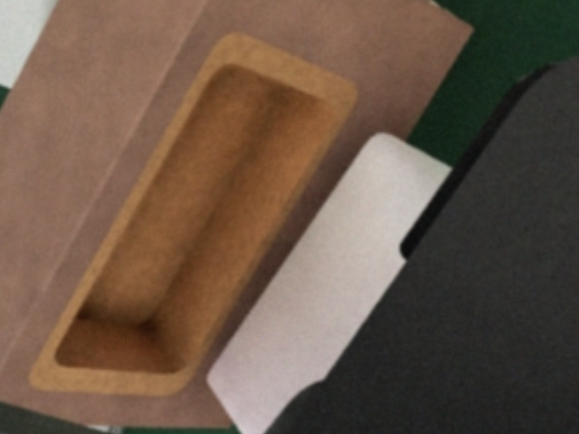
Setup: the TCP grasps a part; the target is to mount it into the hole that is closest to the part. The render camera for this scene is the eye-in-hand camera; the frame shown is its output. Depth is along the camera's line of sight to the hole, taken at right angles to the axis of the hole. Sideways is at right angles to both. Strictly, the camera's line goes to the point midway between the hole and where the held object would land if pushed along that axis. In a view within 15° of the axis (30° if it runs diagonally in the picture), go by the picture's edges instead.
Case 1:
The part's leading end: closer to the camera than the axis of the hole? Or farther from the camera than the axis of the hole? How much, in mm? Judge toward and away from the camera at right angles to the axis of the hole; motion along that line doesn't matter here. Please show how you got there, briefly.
Leading end at (337, 275), hole at (200, 231)
Gap along the axis ≈ 5.2 mm
Pushed straight in, it lands at (320, 259)
Its miss has a component of 102.7 px farther from the camera
Scale that way ≈ 3.91 px/mm
Offset = 102.7 / 3.91 = 26.3 mm
So: farther, 26.3 mm
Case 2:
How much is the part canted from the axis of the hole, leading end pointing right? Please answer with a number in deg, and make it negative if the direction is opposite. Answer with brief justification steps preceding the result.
Leading end at (337, 275)
10 mm back along its center line: (366, 308)
If it were straight, that would be at (370, 308)
The difference has a component of 2.9 px left
At about 5.9 px/mm, that's 2.9 / 5.9 = 0.5 mm
Its tail end leans asin(0.5 / 10) = 3° that way, so its leading end points right
So: 3
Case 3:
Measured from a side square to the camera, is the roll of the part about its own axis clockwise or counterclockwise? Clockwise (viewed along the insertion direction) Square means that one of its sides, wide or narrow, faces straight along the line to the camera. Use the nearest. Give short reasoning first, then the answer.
Across its leading end, its midline runs from (254, 394) to (423, 152)
Square to the camera, that would run from (220, 379) to (448, 176)
So it's rolled about 20° counterclockwise
So: counterclockwise
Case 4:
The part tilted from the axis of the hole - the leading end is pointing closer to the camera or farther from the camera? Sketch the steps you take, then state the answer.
Leading end at (337, 275)
10 mm back along its center line: (366, 308)
If it were straight, that would be at (370, 308)
The difference has a component of 2.6 px closer to the camera
At about 3.32 px/mm, that's 2.6 / 3.32 = 0.8 mm
Its tail end leans asin(0.8 / 10) = 5° that way, so its leading end points farther from the camera
So: farther
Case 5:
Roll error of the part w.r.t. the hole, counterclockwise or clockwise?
clockwise
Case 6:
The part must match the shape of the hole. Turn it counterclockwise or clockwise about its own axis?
counterclockwise
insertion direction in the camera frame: [-0.63, -0.51, 0.58]
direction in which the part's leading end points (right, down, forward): [-0.57, -0.51, 0.65]
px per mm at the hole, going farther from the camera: 4.5
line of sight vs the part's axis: 48 deg
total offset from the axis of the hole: 28.5 mm
